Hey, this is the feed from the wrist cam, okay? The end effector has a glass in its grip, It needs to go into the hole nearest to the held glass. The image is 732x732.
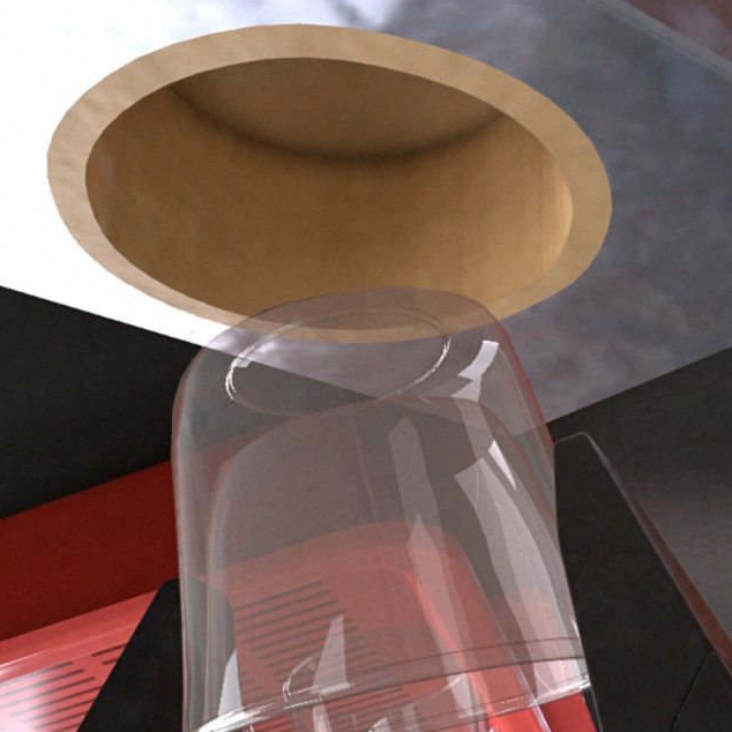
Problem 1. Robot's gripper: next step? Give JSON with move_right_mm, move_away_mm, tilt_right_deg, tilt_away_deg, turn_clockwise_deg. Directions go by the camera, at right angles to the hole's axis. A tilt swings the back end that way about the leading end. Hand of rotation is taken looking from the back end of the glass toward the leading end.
{"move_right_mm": -3.2, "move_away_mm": -24.9, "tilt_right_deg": -14, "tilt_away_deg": 2, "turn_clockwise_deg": 0}

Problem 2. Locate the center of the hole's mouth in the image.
(327, 223)

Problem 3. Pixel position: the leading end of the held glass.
(341, 361)

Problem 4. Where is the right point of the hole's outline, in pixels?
(568, 242)

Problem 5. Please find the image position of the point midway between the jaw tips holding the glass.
(376, 519)

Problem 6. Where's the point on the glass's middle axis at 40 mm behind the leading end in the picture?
(399, 652)

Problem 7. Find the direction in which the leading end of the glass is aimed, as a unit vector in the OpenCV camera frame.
[-0.17, -0.91, 0.38]

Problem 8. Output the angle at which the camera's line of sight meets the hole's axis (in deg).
58°

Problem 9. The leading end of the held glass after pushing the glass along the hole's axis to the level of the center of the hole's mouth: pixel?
(344, 322)

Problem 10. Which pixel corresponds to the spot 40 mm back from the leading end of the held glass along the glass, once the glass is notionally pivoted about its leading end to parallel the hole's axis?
(319, 658)
